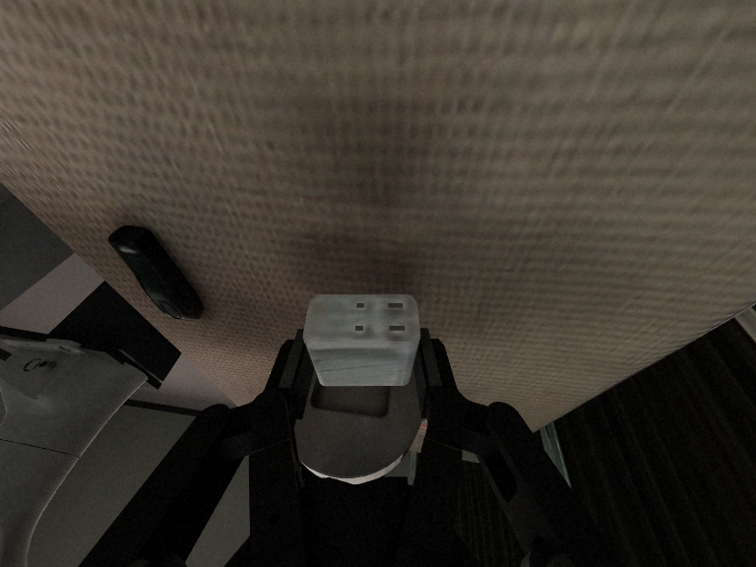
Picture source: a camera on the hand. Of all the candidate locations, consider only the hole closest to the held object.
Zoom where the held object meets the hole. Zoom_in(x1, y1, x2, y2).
zoom_in(310, 270, 480, 440)
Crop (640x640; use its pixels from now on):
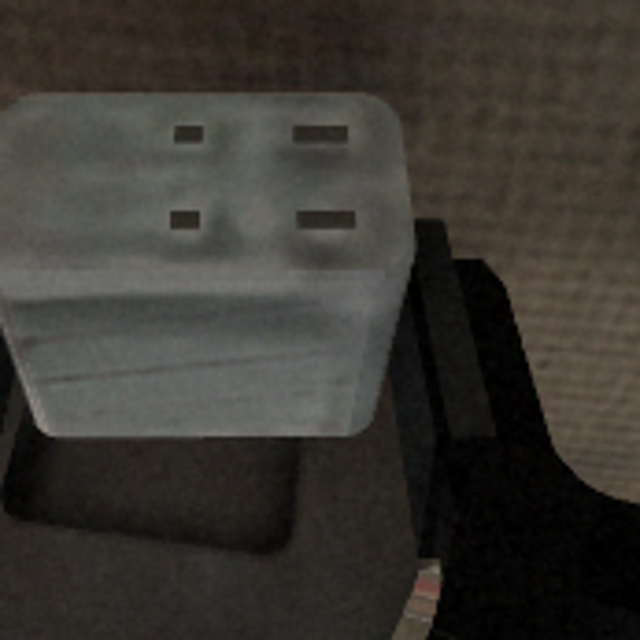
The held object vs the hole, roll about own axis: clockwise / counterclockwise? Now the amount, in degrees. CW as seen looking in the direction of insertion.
counterclockwise, 8 degrees
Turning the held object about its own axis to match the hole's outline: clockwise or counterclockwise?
clockwise
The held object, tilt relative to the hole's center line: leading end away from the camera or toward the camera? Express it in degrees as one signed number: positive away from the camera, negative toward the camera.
1
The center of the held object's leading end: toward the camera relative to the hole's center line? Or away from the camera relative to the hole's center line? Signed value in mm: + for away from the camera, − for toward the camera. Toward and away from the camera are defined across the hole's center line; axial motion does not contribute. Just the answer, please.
-7.4
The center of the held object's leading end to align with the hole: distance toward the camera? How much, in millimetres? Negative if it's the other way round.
-7.4
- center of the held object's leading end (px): x=205, y=353
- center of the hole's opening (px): x=156, y=451
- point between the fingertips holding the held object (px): x=201, y=285
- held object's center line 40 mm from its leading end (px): x=199, y=218
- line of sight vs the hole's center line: 21 degrees
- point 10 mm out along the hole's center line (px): x=154, y=432
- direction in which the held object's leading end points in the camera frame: [-0.01, 0.65, 0.76]
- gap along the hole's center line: 57.3 mm
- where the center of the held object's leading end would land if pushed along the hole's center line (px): x=211, y=481
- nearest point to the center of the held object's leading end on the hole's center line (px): x=137, y=318
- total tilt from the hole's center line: 1 degree
